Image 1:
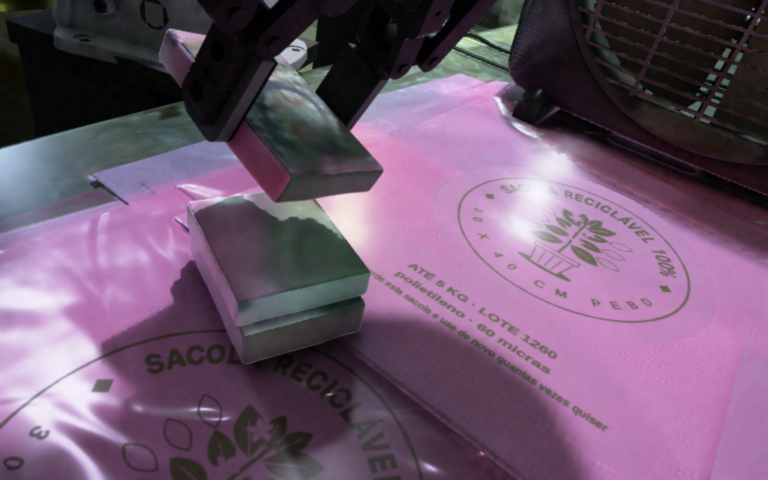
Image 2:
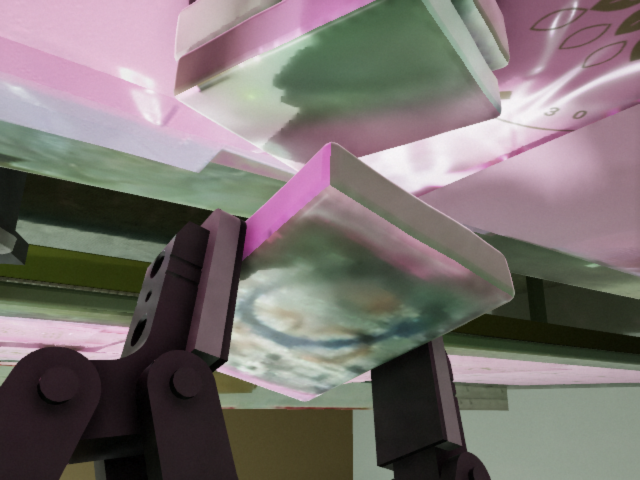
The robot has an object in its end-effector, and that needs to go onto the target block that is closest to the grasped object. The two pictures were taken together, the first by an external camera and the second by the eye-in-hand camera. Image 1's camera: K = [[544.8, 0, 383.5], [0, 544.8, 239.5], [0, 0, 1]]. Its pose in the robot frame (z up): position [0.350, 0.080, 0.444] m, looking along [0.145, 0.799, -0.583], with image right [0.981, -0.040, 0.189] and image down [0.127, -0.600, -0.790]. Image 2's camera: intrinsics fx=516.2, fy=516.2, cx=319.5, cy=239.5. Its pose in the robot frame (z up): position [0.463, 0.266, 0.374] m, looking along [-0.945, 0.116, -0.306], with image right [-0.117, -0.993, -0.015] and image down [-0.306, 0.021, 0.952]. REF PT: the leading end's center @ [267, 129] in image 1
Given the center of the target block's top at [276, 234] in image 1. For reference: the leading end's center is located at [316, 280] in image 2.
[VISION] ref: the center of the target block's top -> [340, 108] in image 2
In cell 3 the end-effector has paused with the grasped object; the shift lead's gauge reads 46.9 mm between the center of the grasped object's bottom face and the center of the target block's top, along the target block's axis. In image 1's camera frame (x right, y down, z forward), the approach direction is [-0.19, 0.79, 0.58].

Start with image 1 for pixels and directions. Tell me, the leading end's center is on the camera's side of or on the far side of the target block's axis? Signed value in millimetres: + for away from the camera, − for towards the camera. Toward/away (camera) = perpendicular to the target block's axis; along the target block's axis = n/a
7.5

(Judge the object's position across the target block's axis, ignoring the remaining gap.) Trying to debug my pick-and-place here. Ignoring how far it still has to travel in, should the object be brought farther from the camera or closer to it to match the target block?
Closer

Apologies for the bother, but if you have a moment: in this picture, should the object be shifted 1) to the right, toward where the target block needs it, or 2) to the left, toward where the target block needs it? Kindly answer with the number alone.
1

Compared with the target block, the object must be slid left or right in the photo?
Right

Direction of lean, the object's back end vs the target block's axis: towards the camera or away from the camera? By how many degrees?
Towards, 3°

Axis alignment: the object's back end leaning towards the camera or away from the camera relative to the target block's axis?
Towards

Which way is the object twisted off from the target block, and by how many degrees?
Counterclockwise, 17°

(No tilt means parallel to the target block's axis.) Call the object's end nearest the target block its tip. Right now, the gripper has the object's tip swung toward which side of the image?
Left

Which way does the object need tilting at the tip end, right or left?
Right

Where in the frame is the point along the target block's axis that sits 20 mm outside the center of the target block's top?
[280, 197]

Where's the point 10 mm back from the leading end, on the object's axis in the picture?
[278, 109]

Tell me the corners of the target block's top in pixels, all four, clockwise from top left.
[185, 200], [305, 184], [374, 271], [237, 303]

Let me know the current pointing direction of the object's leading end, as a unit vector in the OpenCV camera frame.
[-0.55, 0.67, 0.50]

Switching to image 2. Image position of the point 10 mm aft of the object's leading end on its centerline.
[314, 312]

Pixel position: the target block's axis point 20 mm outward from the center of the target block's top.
[339, 174]

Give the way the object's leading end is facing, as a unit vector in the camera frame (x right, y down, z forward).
[0.04, -0.76, 0.64]

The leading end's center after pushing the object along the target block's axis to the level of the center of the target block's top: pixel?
[319, 124]

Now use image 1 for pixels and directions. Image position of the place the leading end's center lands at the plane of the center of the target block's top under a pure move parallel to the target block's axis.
[260, 223]
